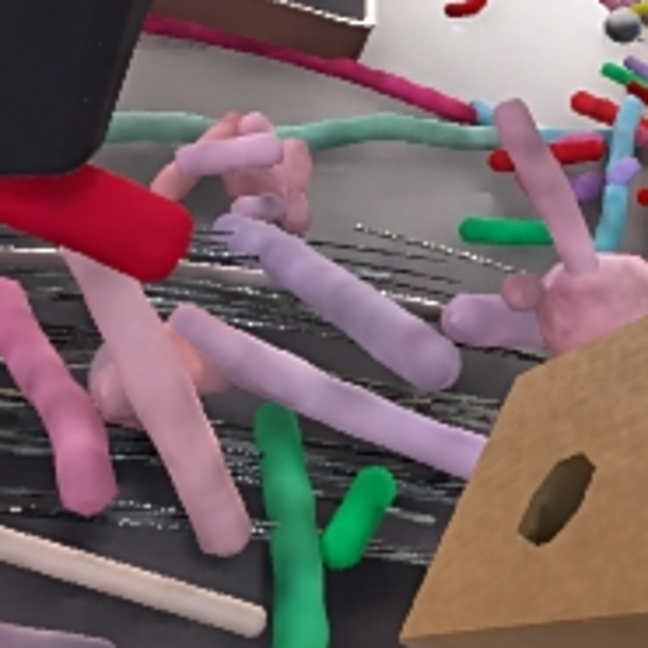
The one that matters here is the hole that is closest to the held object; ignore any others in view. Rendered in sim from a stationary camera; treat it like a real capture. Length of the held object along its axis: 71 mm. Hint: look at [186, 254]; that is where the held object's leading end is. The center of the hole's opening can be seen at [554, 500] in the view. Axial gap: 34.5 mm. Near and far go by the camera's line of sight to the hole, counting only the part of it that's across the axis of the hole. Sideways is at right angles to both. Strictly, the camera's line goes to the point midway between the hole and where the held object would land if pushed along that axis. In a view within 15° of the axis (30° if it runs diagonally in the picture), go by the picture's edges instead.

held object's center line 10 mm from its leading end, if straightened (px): [69, 190]
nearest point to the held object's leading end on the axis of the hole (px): [176, 268]
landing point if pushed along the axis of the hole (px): [556, 483]
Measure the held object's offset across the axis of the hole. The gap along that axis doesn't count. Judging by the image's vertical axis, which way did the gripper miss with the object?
Up
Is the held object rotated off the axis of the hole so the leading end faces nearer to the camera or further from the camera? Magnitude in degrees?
nearer, 1.9 degrees
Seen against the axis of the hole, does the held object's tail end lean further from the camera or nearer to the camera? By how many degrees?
further, 1.9 degrees
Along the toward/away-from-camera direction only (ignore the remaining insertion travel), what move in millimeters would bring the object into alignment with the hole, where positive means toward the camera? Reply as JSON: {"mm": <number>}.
{"mm": 1.6}
